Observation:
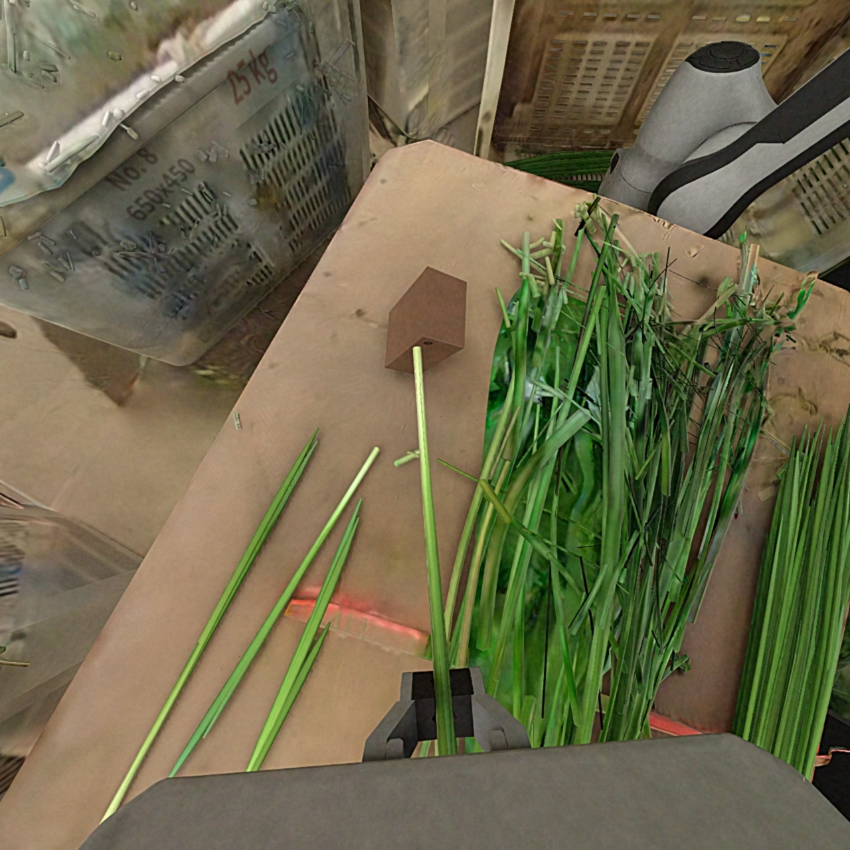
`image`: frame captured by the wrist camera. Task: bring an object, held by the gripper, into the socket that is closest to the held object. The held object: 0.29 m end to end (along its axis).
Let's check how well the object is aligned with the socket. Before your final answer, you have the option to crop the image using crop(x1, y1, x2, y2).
crop(360, 320, 460, 420)
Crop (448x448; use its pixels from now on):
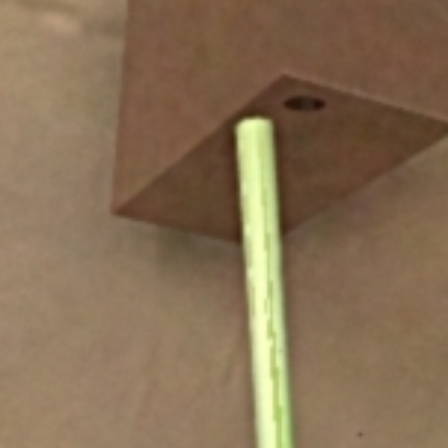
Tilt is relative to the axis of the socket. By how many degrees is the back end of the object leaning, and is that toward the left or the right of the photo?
7°, toward the right.
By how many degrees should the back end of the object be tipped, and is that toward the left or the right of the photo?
7°, toward the left.
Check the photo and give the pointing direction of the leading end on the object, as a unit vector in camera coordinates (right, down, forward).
[-0.07, -0.96, 0.26]
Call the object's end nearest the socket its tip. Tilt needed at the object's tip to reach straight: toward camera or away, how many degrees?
Toward, 5°
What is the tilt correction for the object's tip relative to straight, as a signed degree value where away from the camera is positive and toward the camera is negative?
-5°
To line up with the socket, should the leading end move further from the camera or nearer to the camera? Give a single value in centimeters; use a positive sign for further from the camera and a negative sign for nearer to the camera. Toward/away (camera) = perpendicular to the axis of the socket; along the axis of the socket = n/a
0.51
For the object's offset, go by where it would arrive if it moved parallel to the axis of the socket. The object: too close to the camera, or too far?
Too close
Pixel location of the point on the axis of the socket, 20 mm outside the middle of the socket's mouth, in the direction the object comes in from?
(296, 240)
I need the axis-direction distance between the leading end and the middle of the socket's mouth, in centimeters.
0.51 cm
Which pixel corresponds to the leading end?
(254, 119)
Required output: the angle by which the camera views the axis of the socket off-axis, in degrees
65°
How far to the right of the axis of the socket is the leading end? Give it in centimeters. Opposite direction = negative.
-0.69
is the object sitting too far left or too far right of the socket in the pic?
too far left
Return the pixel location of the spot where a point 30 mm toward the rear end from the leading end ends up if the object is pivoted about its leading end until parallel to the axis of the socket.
(240, 333)
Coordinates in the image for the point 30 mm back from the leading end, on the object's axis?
(268, 327)
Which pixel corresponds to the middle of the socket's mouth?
(304, 104)
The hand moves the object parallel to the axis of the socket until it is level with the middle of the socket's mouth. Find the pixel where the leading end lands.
(256, 84)
